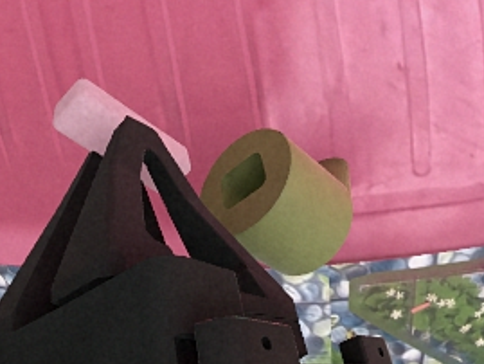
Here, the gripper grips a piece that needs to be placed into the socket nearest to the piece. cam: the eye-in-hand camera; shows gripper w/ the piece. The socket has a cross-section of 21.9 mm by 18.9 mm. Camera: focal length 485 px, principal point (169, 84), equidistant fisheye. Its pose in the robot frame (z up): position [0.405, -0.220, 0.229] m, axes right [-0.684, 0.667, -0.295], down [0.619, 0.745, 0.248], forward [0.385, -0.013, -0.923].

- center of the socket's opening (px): (242, 180)
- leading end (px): (176, 173)
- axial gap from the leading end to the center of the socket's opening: 26.9 mm
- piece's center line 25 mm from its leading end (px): (123, 139)

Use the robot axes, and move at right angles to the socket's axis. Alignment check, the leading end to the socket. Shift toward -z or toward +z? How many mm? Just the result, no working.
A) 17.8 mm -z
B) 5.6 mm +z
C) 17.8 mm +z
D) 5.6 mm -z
D
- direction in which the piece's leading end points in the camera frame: [0.73, 0.55, 0.41]

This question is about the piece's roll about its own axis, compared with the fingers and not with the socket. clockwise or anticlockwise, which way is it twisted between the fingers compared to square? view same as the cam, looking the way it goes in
anticlockwise

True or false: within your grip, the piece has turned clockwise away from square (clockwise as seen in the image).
False

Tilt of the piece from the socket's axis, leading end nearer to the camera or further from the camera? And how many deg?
1° further

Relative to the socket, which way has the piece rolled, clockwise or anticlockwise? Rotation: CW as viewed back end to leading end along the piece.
anticlockwise

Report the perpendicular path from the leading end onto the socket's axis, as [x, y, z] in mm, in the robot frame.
[-9.9, -2.8, -5.6]

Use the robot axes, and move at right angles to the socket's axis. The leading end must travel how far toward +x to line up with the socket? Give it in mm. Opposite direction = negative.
-9.9

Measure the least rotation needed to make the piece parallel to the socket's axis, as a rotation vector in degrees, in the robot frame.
[1, 0, 0]
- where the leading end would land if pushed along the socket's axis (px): (225, 205)
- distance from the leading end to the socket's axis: 11.7 mm
